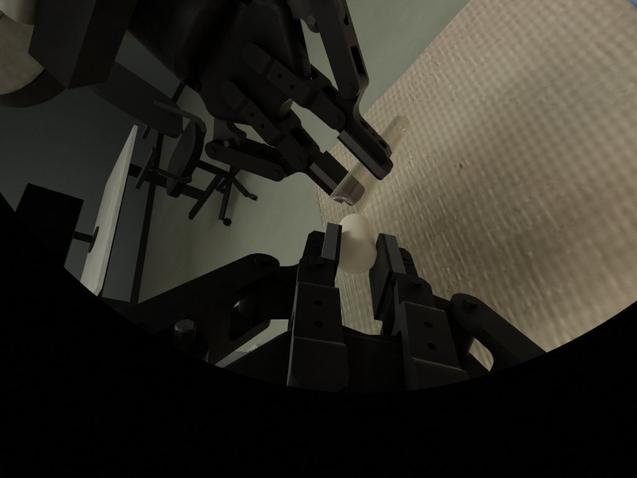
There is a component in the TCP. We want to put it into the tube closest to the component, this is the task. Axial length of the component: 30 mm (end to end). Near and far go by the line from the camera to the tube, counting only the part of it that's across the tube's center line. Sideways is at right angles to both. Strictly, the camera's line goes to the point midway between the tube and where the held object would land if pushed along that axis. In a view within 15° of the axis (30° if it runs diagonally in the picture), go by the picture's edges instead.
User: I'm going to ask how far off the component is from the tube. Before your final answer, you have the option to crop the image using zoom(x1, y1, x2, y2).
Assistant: zoom(310, 170, 430, 290)
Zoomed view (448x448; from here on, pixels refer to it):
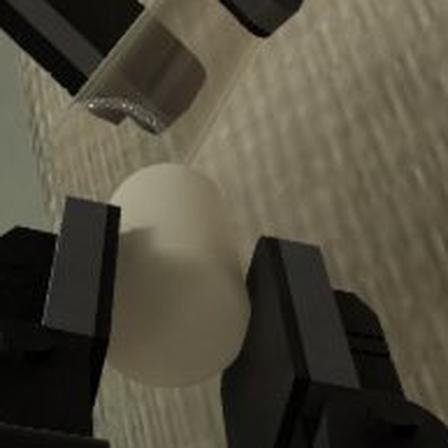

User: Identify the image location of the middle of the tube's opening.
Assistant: (110, 166)

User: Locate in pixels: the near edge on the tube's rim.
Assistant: (139, 119)

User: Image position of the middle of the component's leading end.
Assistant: (168, 215)

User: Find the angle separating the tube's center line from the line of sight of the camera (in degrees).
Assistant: 30.8

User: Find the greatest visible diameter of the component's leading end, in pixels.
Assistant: 121

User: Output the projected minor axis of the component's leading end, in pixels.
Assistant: 109

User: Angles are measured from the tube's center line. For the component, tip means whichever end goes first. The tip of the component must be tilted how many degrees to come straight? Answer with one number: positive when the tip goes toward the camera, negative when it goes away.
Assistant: +10.2°

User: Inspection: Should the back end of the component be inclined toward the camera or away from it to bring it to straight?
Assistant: The back end should be inclined 10.2° away from the camera.

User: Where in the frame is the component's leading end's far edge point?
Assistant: (139, 263)

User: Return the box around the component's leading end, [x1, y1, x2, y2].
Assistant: [108, 160, 228, 269]

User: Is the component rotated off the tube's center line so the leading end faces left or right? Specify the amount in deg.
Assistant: 11.8° left

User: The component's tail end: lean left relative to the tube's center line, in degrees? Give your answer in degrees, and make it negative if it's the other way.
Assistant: -11.8

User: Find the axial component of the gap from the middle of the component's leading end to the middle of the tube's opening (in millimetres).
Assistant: 5.7

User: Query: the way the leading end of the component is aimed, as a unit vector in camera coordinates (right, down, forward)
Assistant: [0.08, -0.44, 0.89]
